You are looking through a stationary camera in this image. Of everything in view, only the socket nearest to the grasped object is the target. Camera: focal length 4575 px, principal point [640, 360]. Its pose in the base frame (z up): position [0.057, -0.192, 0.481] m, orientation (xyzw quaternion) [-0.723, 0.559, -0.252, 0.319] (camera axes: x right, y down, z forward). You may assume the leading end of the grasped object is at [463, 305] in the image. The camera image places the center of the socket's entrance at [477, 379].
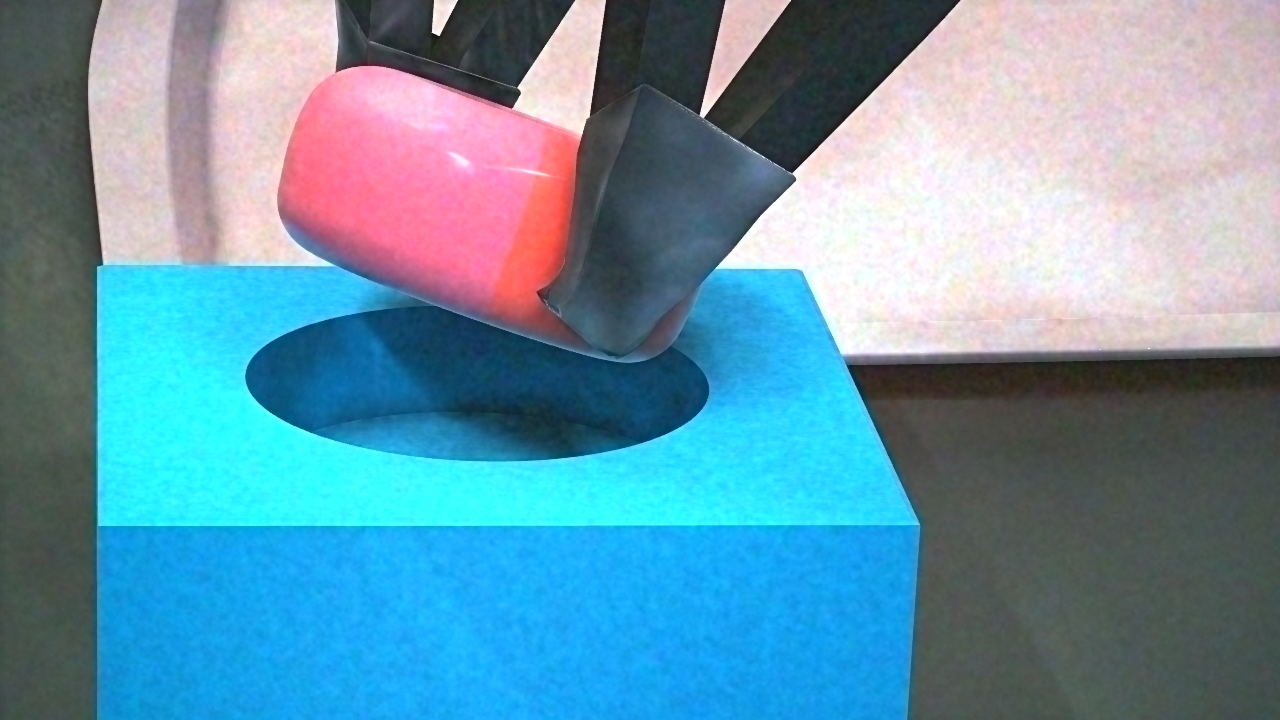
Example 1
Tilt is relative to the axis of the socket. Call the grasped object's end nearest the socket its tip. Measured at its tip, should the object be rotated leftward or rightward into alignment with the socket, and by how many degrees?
Rightward, 18°
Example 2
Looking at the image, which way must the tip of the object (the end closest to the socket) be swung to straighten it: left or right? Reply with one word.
right
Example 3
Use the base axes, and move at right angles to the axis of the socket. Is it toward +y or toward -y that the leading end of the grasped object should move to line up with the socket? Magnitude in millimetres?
-y, 3 mm
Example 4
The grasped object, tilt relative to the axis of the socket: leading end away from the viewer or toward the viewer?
Toward
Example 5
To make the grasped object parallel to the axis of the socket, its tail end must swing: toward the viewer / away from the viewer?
Toward
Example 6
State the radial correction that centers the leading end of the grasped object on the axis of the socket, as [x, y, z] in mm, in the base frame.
[-1.5, -2.7, 0.8]
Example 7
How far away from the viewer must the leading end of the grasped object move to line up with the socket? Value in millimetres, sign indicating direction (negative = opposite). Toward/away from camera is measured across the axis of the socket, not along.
-2
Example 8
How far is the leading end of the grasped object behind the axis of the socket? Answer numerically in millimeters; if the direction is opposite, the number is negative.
2
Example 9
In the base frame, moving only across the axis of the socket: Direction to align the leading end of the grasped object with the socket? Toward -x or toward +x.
-x
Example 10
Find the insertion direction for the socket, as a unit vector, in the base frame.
[-0.38, -0.06, -0.92]
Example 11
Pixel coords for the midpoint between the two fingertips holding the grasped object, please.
[480, 301]
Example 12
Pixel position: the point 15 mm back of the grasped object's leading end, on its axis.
[501, 200]
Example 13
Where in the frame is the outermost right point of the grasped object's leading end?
[643, 369]
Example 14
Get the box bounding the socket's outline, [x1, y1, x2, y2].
[245, 305, 707, 461]
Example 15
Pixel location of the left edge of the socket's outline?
[245, 372]
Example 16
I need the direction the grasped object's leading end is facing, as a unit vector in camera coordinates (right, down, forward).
[-0.34, 0.94, 0.06]
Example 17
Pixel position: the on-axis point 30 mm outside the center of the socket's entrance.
[484, 166]
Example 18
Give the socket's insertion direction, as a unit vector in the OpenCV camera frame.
[-0.04, 0.94, 0.33]
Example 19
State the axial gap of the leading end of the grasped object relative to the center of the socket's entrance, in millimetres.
10 mm
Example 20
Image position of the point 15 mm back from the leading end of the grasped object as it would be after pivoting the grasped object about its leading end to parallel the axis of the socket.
[467, 198]
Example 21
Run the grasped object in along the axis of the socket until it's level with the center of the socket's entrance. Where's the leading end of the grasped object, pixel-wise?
[461, 373]
